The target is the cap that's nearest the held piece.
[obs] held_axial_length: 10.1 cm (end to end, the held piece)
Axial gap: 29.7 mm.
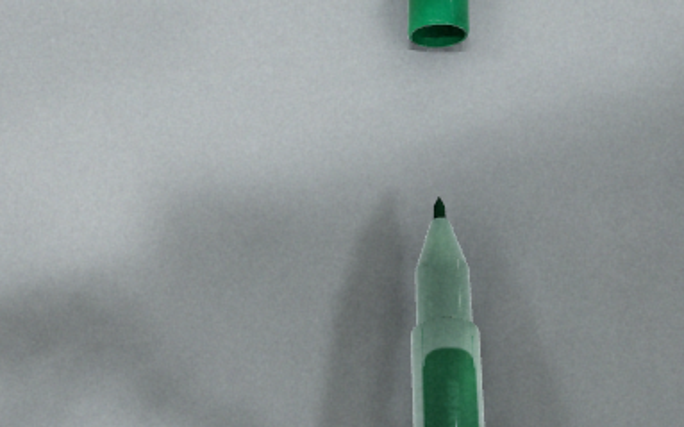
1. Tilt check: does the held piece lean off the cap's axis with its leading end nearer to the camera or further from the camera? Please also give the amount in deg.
18° further
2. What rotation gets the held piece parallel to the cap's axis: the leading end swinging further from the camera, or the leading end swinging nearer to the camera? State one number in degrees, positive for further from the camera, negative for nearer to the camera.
-18
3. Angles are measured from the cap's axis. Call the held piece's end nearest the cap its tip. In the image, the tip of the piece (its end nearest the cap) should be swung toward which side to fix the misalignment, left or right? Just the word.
right
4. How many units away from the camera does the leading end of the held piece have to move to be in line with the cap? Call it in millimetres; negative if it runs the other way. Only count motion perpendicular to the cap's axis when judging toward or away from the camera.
7.1
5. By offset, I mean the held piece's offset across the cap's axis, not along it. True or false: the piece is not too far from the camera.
True
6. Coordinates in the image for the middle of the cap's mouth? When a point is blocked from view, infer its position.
(438, 35)
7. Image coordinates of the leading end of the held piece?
(438, 195)
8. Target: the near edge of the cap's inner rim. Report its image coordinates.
(438, 24)
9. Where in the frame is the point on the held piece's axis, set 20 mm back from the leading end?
(443, 304)
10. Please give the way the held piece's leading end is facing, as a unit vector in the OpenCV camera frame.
[0.02, -0.91, 0.41]
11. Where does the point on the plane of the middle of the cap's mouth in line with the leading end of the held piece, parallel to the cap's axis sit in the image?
(438, 17)
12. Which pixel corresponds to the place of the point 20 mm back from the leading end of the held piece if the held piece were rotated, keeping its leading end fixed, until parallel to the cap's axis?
(439, 318)
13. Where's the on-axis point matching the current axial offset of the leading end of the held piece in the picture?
(438, 208)
